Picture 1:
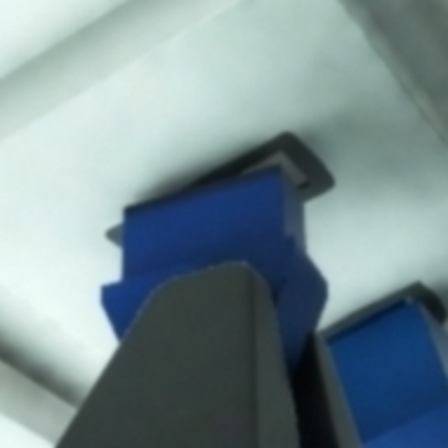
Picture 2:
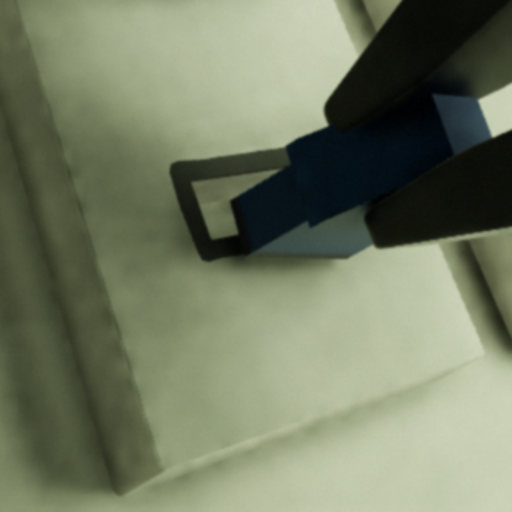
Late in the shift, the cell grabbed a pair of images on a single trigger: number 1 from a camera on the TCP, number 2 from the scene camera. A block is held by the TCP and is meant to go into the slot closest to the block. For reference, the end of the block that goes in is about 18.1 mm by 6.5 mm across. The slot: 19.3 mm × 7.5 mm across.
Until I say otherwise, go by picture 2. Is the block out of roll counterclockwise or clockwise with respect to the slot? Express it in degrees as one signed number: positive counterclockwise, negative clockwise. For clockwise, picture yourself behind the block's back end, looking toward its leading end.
-6
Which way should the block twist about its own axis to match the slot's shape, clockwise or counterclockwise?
counterclockwise
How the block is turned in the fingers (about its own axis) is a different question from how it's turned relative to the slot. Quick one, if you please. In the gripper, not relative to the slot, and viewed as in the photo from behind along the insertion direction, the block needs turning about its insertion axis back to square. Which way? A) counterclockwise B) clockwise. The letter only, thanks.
A
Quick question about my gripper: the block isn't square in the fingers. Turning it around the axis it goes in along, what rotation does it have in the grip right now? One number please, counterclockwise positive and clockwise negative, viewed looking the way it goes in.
-5°
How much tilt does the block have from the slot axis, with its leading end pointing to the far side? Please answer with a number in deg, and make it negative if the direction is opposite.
-11
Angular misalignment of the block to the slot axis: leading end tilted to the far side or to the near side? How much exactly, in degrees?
near side, 11°
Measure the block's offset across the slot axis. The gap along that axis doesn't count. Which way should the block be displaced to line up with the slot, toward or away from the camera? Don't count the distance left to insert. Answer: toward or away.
away
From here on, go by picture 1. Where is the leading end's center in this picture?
(213, 201)
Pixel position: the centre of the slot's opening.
(223, 208)
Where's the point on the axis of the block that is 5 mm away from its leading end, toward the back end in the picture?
(213, 240)
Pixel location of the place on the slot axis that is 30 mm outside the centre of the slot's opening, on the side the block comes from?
(289, 438)
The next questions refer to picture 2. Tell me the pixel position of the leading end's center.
(290, 231)
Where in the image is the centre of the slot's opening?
(265, 198)
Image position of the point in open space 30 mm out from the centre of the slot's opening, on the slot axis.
(426, 74)
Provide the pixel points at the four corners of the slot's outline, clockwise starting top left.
(189, 179), (314, 161), (336, 216), (210, 240)
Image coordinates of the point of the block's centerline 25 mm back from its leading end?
(461, 132)
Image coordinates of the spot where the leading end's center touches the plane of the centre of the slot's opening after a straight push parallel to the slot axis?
(274, 242)
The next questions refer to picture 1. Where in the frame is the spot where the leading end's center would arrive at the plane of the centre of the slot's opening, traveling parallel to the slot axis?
(206, 179)
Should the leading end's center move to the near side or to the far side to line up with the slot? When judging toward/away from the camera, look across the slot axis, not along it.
far side
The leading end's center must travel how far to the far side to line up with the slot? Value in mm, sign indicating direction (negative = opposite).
+5
